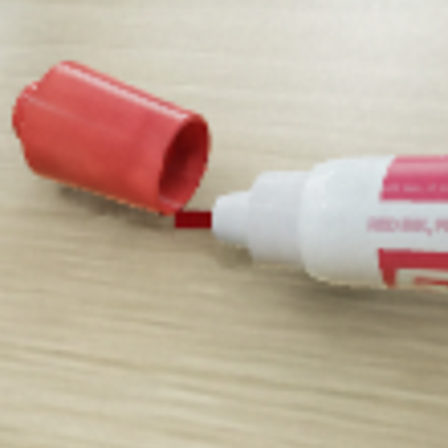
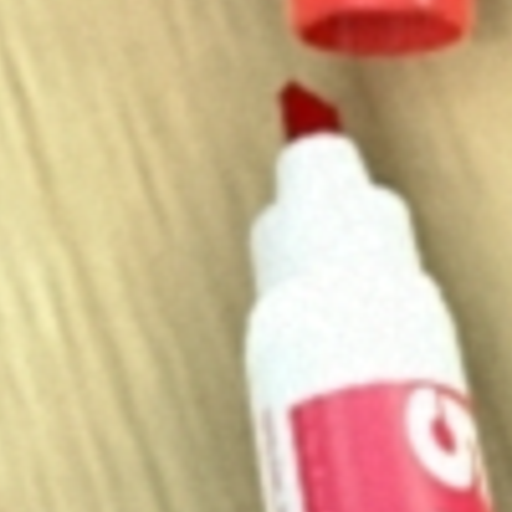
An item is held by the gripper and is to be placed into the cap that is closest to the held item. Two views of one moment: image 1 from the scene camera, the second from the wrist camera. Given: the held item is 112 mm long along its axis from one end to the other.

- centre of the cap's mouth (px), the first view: [183, 166]
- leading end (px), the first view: [177, 218]
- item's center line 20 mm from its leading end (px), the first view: [312, 221]
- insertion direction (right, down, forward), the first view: [-0.82, -0.39, 0.43]
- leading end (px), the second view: [296, 88]
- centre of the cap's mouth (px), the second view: [380, 32]
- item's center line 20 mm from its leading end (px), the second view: [333, 301]
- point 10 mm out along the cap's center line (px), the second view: [381, 149]
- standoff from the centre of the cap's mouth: 3.7 mm
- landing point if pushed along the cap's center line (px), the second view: [297, 46]
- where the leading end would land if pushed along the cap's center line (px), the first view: [156, 210]
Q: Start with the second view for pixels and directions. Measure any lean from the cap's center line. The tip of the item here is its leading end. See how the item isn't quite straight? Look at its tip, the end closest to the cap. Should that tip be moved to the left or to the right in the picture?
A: Right
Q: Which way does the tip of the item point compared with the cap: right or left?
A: Left
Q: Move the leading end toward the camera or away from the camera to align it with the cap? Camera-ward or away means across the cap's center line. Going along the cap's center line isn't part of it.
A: toward
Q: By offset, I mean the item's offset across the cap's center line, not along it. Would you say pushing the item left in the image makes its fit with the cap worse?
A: Yes
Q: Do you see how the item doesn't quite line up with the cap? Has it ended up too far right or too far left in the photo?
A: It's ended up too far left.
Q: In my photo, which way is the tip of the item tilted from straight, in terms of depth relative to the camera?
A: Away from the camera
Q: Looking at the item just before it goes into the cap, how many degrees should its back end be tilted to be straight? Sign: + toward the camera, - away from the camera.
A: -16°
